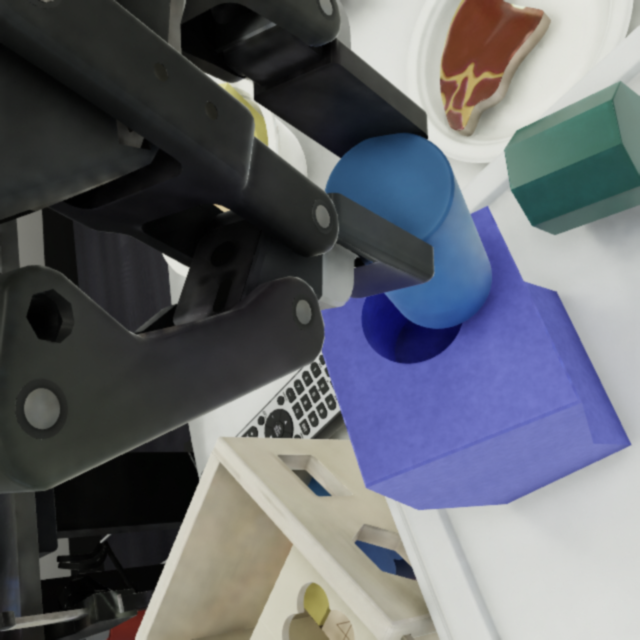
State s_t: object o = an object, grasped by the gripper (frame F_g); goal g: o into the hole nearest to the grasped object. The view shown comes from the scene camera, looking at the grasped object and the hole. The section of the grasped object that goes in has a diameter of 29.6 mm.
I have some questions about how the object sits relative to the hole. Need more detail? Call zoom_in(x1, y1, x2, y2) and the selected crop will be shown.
zoom_in(320, 110, 600, 390)
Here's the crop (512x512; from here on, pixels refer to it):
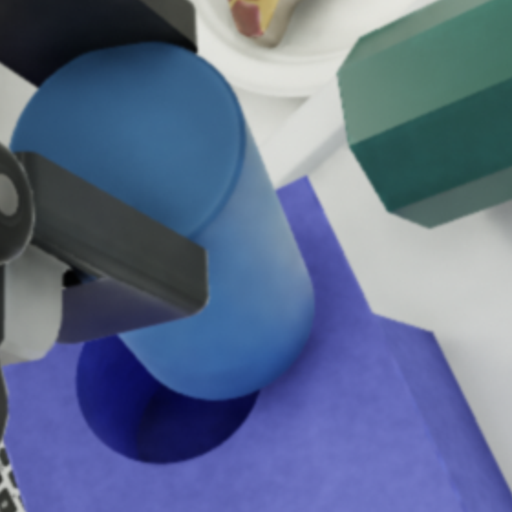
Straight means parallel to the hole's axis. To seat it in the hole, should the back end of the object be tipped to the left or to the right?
left
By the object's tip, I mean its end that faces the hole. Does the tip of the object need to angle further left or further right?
Further right
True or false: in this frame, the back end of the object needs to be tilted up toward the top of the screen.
True
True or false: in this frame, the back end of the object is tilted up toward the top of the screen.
False
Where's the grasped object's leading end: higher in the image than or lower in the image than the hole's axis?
higher
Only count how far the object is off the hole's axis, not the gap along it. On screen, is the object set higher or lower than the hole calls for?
higher
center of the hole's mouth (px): (167, 371)
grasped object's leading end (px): (220, 311)
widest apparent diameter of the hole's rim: 194 px
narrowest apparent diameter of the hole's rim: 174 px
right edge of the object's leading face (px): (315, 298)
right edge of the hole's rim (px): (263, 358)
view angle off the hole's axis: 25°
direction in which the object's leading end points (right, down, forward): [0.34, 0.28, 0.90]
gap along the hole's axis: 1.6 mm
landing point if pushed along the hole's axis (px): (222, 314)
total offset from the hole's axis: 12.5 mm
